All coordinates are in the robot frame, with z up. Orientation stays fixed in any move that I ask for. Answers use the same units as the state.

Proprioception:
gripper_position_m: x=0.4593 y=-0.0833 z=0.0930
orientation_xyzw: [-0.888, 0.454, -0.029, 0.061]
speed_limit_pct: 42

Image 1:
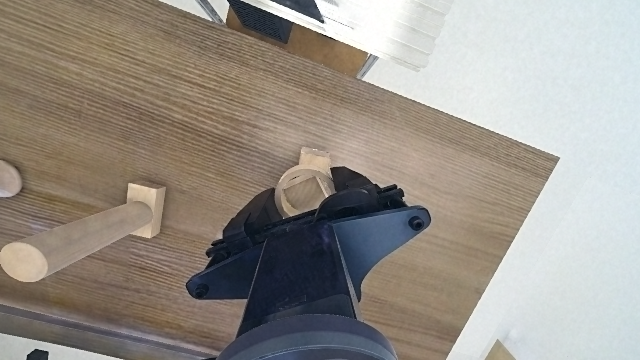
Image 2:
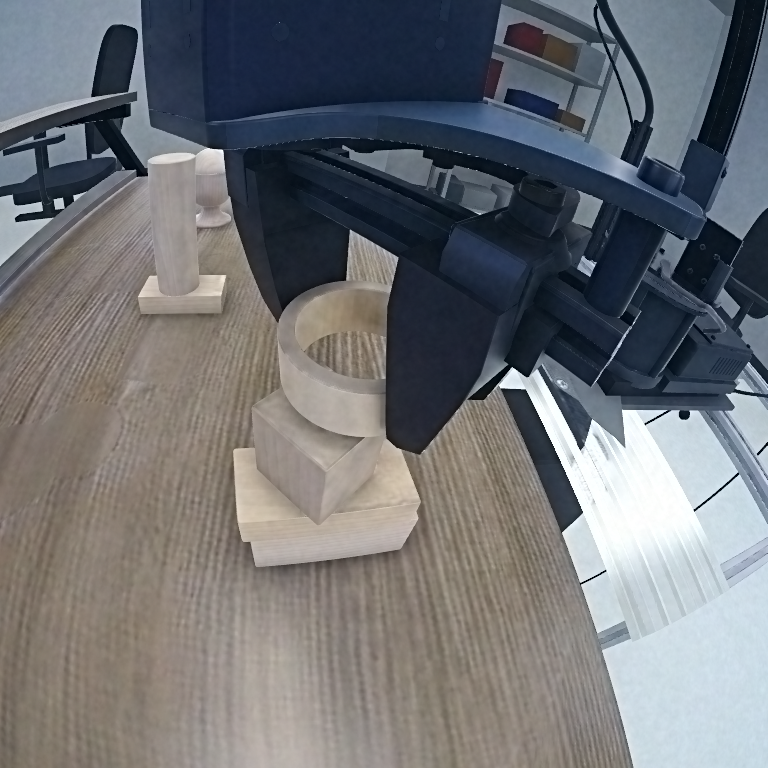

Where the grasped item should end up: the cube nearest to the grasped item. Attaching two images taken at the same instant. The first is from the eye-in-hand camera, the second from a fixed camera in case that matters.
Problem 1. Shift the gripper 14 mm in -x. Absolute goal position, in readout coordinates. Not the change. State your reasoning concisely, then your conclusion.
Now at x=0.4593 y=-0.0833 z=0.0930
Move by x=-0.0140 y=0.0000 z=0.0000
x: 0.4593 - 0.0140 = 0.4453
y: -0.0833 + 0.0000 = -0.0833
z: 0.0930 + 0.0000 = 0.0930
=> x=0.4453 y=-0.0833 z=0.0930
